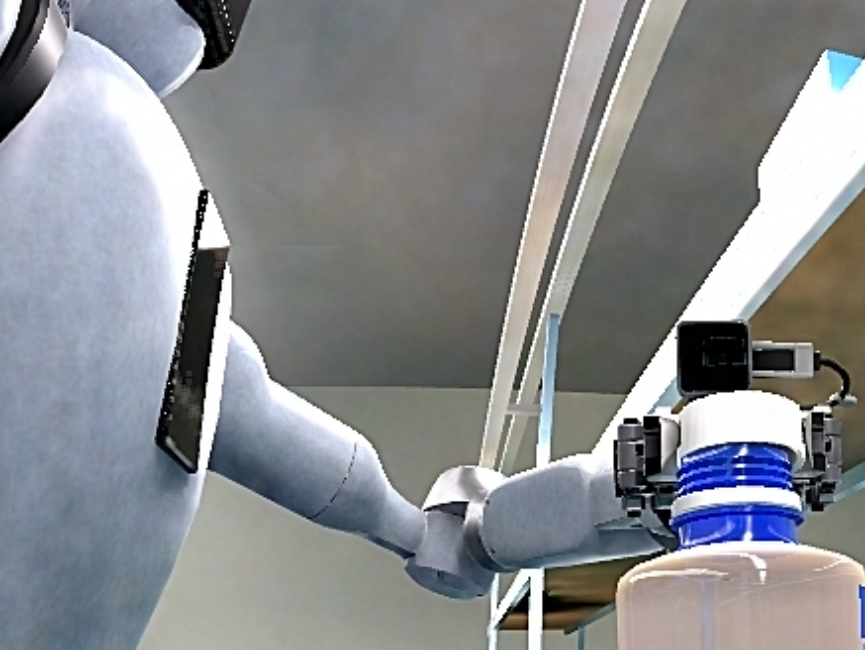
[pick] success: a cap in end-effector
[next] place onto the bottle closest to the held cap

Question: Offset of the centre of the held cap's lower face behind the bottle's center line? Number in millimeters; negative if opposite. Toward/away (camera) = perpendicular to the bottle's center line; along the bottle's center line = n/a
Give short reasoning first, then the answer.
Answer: Leading end at (741, 464), bottle at (733, 459)
Gap along the axis ≈ 2.0 mm
Pushed straight on, it lands at (742, 470)
Its miss has a component of 11.3 px away from the viewer
Scale that way ≈ 0.93 px/mm
Offset = 11.3 / 0.93 = 12.2 mm
=> 12.2
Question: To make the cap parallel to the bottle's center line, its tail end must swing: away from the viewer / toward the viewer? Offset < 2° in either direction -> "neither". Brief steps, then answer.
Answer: Leading end at (741, 464)
10 mm back along its center line: (740, 432)
If it were straight, that would be at (740, 431)
The difference has a component of 0.8 px away from the viewer
At about 1.03 px/mm, that's 0.8 / 1.03 = 0.8 mm
Its tail end leans asin(0.8 / 10) = 5° that way, so its leading end points toward the viewer
=> toward
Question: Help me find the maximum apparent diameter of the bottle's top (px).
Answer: 109
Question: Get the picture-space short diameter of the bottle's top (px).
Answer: 29
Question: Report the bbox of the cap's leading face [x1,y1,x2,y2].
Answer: [677, 441, 805, 484]
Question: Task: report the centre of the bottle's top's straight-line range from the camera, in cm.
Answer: 22.9 cm
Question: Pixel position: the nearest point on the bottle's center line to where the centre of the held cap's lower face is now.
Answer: (733, 452)
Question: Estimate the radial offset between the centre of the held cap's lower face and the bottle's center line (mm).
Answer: 12.3
